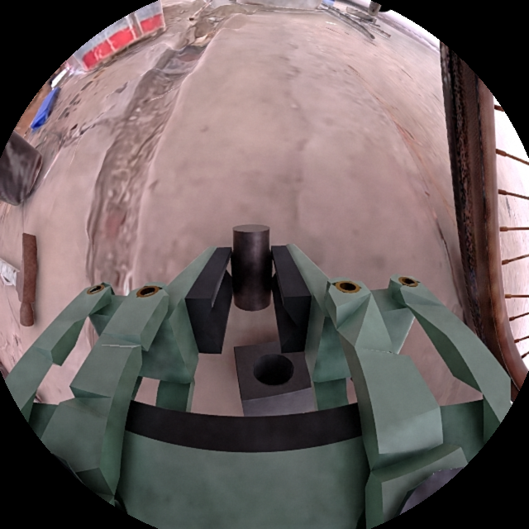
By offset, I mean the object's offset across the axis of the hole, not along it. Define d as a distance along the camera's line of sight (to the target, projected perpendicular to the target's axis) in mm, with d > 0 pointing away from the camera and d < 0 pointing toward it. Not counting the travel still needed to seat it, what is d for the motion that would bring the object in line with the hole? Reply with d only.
-17.2
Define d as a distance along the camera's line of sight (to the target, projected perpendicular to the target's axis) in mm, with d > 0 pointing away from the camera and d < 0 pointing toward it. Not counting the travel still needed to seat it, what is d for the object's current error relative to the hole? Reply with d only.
17.2
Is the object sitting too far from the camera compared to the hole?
Yes
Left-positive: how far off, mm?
11.1 mm
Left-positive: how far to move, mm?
-11.1 mm
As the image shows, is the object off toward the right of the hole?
No
